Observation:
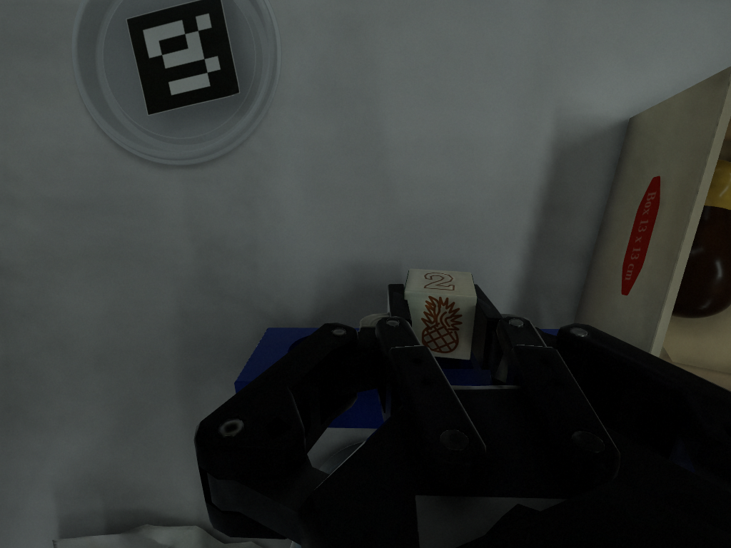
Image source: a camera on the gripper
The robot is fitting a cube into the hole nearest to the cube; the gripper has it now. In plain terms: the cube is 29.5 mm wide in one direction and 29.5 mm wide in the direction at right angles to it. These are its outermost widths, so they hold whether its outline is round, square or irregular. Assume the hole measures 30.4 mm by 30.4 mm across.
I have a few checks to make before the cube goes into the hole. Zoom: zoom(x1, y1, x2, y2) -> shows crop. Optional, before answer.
zoom(350, 240, 510, 400)
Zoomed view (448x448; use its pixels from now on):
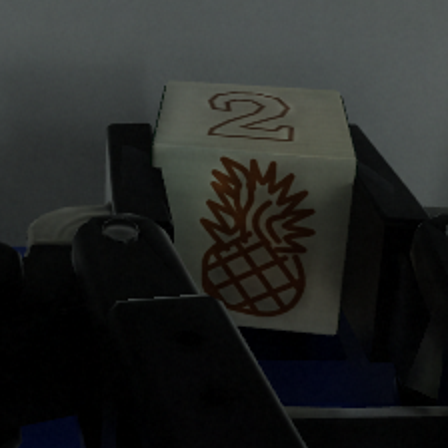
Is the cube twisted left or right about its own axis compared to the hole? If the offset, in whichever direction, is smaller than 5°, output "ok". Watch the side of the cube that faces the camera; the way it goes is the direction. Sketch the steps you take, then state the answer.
Across its leading end, its midline runs from [151, 271] to [331, 287]
Matched to the hole, that would run from [151, 277] to [329, 281]
So it's rolled about 8° left
Answer: Left
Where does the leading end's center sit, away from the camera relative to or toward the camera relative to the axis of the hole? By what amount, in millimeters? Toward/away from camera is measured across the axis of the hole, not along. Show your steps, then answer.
Leading end at [240, 279], hole at [237, 307]
Gap along the axis ≈ 7.1 mm
Pushed straight in, it lands at [238, 315]
Its miss has a component of 7.8 px toward the camera
Scale that way ≈ 3.15 px/mm
Offset = 7.8 / 3.15 = 2.5 mm
Answer: 2.5 mm toward
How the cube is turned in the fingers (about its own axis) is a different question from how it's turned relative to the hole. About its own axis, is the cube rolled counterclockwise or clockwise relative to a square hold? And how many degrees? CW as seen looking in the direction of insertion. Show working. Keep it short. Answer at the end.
Across its leading end, its midline runs from [151, 271] to [331, 287]
Square in the fingers, that would run from [151, 279] to [328, 279]
So it's rolled about 10° clockwise
Answer: 10° clockwise
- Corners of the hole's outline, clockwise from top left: [144, 263], [310, 264], [348, 360], [153, 358]
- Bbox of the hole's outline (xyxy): [144, 263, 348, 360]
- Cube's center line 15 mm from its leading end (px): [246, 198]
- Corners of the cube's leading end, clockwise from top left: [158, 230], [325, 245], [338, 337], [143, 318]
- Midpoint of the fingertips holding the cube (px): [227, 178]
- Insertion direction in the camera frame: [0.02, 0.94, 0.35]
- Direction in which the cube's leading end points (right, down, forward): [0.00, 0.94, 0.35]
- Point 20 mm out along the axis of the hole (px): [243, 203]
